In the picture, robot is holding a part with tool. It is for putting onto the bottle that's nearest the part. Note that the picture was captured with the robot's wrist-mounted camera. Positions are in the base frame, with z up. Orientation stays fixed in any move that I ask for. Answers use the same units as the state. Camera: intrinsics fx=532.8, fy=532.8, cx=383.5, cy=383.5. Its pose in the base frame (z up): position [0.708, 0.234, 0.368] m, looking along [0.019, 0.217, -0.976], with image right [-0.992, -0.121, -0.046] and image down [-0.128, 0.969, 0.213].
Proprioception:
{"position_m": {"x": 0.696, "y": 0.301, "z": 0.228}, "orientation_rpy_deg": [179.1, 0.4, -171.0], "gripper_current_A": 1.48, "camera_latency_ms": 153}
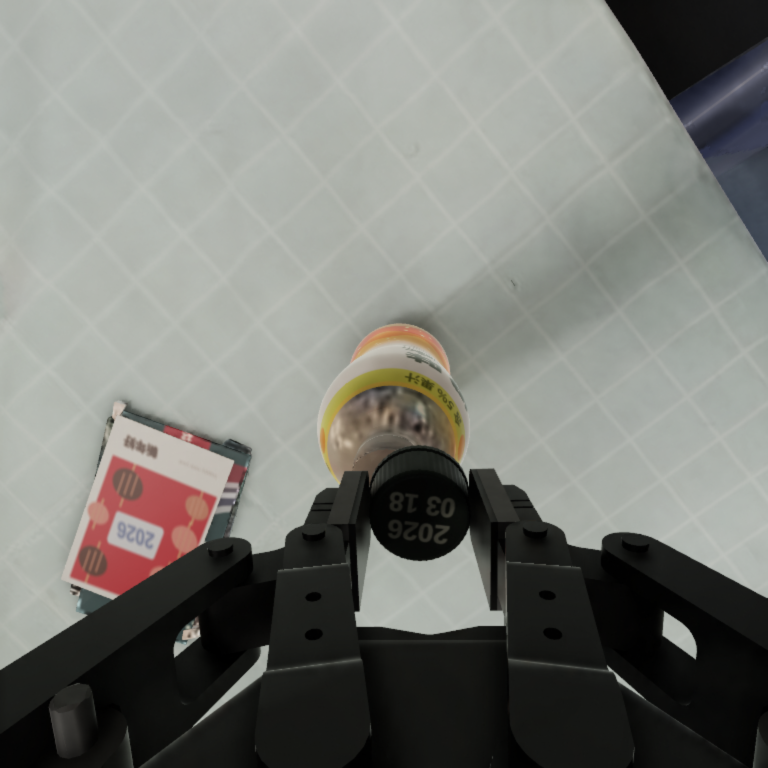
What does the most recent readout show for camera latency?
153 ms
